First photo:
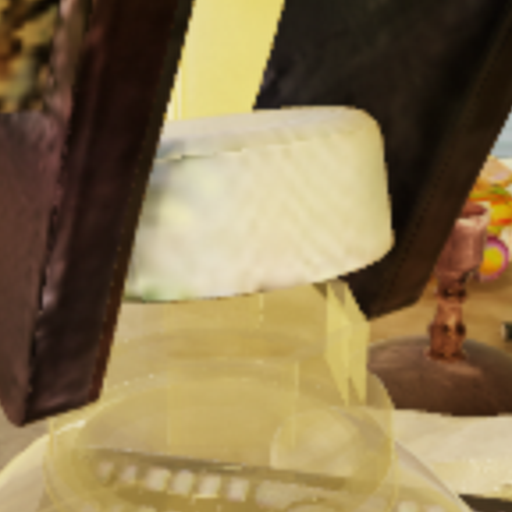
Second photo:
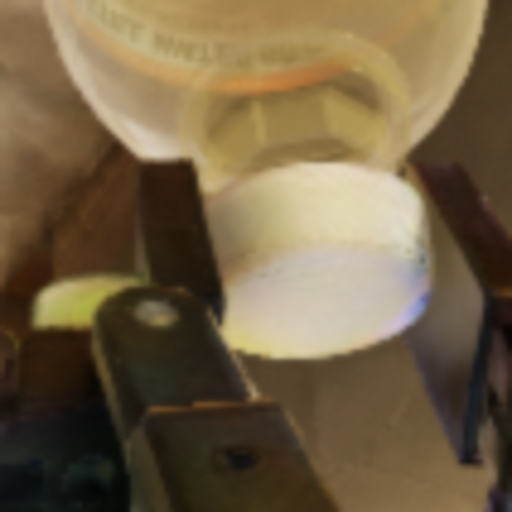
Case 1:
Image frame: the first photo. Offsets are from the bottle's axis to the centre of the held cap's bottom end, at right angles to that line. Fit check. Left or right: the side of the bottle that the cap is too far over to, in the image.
Left
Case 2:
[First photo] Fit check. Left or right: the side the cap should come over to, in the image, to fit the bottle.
Right
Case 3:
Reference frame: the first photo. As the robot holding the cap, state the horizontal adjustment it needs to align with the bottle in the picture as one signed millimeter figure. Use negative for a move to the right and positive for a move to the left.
-0.8 mm
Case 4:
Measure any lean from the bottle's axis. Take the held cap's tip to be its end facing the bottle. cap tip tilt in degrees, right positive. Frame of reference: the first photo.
6.3
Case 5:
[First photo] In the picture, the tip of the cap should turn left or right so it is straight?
left
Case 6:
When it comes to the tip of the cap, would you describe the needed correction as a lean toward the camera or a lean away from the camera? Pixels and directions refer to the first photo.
Away
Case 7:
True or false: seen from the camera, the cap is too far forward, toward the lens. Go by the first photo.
False
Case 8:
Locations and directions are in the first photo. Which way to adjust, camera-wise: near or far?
Near.
